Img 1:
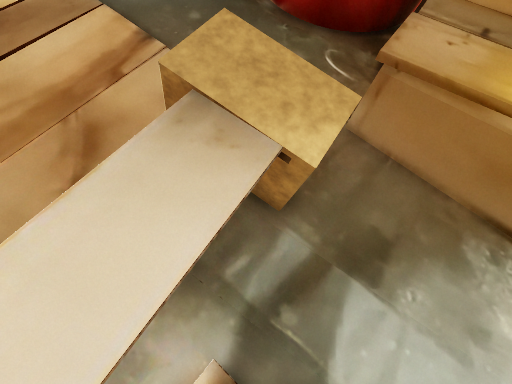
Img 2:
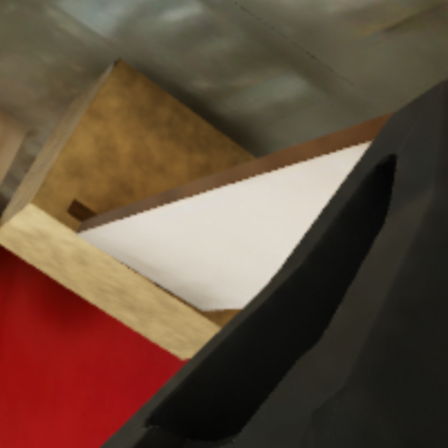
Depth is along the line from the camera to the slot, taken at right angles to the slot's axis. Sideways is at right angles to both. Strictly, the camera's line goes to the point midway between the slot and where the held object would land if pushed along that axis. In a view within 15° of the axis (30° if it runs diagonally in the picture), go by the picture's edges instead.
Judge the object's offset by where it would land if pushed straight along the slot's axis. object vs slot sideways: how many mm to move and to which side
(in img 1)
6.7 mm, right
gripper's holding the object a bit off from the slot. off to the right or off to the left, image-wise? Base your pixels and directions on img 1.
to the left
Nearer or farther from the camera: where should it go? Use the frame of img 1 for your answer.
farther
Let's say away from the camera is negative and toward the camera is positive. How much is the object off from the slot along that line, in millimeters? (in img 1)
+2.5 mm
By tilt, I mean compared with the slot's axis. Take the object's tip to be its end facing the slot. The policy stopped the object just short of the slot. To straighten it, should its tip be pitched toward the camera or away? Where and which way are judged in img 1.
Its tip should be pitched toward the camera.
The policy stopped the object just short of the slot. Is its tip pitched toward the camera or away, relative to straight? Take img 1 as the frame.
Its tip is pitched away from the camera.
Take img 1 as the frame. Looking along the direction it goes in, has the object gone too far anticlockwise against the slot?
Yes
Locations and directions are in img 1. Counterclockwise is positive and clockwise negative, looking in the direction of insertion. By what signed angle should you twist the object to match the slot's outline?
-2°
